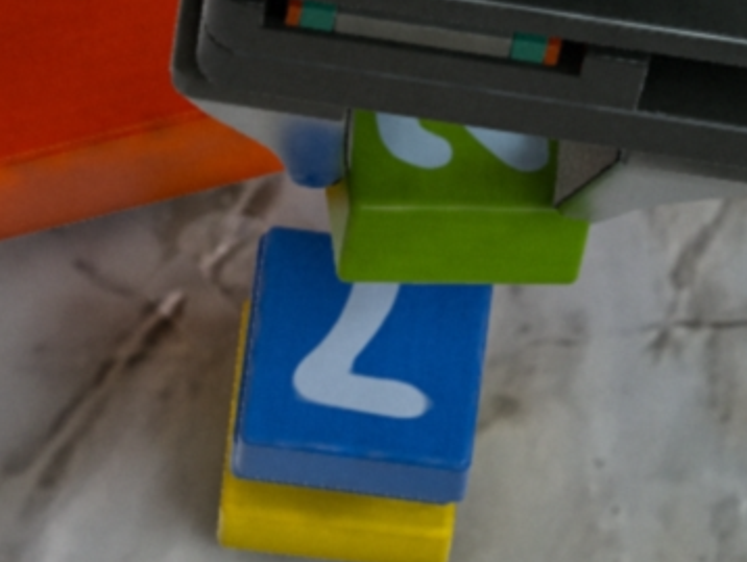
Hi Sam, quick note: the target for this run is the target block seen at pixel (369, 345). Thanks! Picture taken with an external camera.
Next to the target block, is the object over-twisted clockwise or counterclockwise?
counterclockwise
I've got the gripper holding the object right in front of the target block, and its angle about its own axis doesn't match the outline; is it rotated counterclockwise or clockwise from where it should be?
It's rotated 10° counterclockwise from where it should be.
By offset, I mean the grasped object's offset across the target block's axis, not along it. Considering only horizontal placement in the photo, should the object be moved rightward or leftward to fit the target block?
It should be moved leftward.
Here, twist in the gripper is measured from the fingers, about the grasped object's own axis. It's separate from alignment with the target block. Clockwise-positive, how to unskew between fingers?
+11°
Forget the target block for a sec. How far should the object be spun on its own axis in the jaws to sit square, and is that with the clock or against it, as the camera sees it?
11 degrees with the clock
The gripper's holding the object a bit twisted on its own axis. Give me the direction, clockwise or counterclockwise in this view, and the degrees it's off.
Counterclockwise, 11°
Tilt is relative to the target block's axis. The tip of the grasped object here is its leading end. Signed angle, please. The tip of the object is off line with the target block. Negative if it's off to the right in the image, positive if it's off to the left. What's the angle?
2°
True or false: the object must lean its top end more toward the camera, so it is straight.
True
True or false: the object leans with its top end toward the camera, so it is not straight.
False
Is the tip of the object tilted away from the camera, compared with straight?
No
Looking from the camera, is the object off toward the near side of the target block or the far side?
Far side
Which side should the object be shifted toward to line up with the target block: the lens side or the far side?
the lens side
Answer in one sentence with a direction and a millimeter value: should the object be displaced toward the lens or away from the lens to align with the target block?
It should be displaced 11 mm toward the lens.
